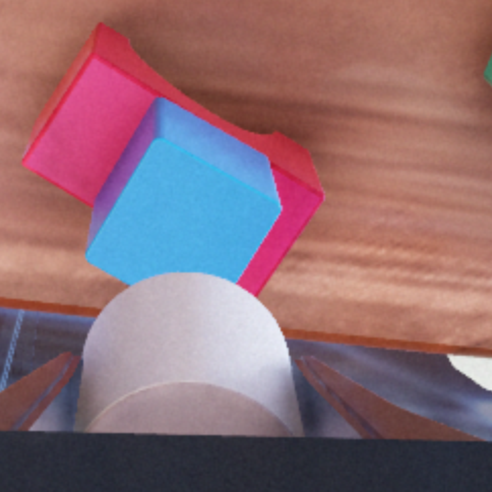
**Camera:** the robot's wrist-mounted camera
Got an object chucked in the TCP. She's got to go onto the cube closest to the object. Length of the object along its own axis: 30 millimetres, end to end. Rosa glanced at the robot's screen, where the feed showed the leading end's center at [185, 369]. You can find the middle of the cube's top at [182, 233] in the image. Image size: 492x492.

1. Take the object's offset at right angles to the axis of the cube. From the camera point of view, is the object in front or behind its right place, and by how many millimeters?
In front, 9.1 mm
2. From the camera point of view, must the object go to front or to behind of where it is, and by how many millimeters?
To behind, 9.1 mm
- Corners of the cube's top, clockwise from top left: [156, 134], [285, 206], [207, 330], [80, 259]
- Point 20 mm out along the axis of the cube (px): [184, 277]
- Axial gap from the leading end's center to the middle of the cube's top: 69.7 mm
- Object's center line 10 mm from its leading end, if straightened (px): [186, 409]
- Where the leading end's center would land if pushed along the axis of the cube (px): [179, 188]
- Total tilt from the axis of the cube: 1°
